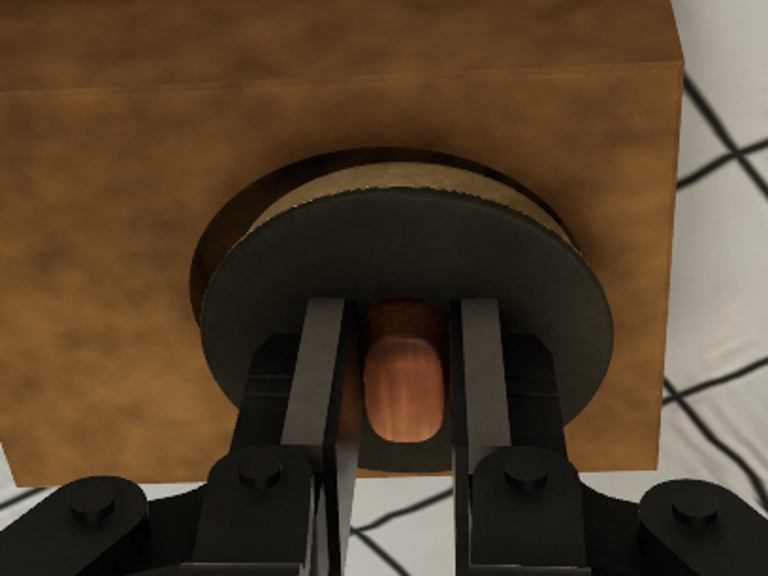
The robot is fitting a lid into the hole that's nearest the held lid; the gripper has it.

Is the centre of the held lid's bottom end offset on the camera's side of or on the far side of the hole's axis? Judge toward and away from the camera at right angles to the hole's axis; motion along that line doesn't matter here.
Camera's side

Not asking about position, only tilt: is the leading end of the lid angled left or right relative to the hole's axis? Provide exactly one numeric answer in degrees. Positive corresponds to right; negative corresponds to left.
1

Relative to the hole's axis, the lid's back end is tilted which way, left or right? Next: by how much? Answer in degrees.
1° left

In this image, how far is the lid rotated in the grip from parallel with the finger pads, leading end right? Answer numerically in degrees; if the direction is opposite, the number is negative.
0
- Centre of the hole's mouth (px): x=387, y=298
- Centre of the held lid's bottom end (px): x=407, y=290
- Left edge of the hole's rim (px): x=189, y=294
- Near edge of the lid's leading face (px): x=409, y=157
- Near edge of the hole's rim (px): x=388, y=146
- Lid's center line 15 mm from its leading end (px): x=404, y=366
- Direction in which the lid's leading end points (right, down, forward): [0.05, -0.62, 0.78]
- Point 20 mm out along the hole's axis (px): x=385, y=399
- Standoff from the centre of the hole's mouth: 3.1 mm
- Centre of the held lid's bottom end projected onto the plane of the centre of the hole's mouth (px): x=407, y=275
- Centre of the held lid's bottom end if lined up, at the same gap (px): x=387, y=313
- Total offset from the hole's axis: 5.9 mm
